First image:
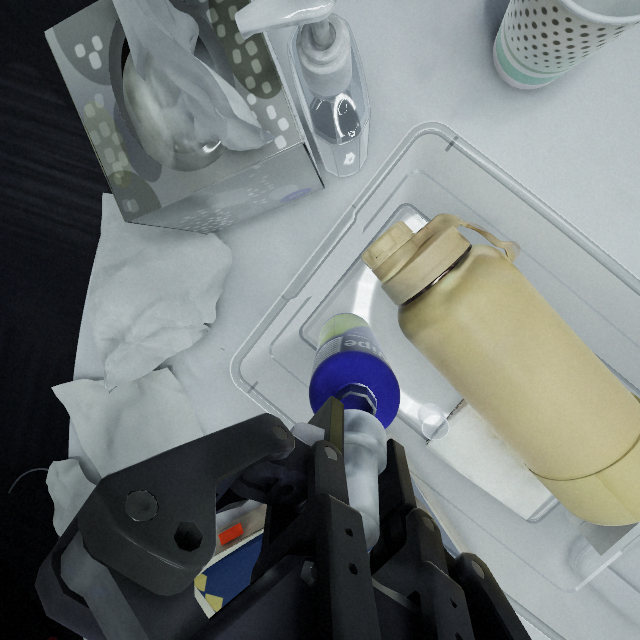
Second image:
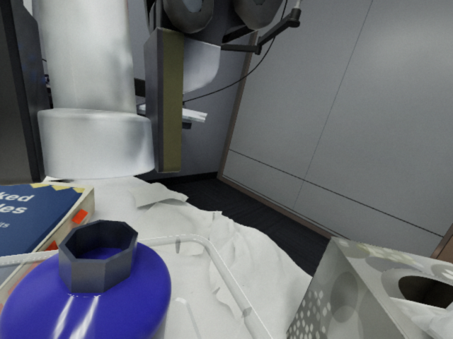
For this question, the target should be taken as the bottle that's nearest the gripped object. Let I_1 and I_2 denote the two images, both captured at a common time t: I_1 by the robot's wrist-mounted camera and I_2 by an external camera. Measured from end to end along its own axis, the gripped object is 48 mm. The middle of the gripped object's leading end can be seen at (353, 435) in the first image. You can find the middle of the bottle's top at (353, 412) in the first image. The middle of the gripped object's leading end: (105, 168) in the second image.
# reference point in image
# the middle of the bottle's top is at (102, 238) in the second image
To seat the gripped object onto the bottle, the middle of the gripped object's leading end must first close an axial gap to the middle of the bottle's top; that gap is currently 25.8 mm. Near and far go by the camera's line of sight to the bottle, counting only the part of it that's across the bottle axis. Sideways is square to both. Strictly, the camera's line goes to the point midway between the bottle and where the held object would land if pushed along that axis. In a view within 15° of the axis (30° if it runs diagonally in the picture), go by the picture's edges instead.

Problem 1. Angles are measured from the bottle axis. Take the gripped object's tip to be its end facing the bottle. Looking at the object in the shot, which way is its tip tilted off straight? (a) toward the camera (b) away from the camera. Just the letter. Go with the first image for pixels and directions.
a
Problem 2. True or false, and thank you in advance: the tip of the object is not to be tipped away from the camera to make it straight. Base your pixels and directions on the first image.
False
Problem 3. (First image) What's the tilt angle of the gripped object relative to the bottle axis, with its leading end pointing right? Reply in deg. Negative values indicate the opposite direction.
1
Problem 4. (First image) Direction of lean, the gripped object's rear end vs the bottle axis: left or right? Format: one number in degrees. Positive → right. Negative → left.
-1
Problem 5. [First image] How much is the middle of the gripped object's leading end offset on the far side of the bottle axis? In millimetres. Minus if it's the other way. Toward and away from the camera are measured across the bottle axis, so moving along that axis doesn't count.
-0.2
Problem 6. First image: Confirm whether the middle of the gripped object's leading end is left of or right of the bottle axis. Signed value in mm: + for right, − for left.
0.5
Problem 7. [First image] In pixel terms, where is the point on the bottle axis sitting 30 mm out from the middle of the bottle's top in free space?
(352, 440)
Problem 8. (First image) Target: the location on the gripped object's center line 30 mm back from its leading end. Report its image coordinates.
(349, 488)
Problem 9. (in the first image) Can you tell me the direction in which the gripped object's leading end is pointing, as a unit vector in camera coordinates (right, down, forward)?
[0.14, -0.36, 0.92]
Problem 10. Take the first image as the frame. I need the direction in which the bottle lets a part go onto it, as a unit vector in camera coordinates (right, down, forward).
[0.11, -0.16, 0.98]
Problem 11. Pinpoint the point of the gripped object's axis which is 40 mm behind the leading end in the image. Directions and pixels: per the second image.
(94, 16)
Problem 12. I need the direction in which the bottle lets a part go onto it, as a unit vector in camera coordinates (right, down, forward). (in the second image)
[-0.23, 0.93, 0.30]
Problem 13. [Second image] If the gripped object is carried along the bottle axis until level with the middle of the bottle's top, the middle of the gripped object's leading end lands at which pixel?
(101, 239)
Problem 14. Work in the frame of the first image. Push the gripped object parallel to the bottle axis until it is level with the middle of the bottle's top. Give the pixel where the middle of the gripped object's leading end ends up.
(355, 412)
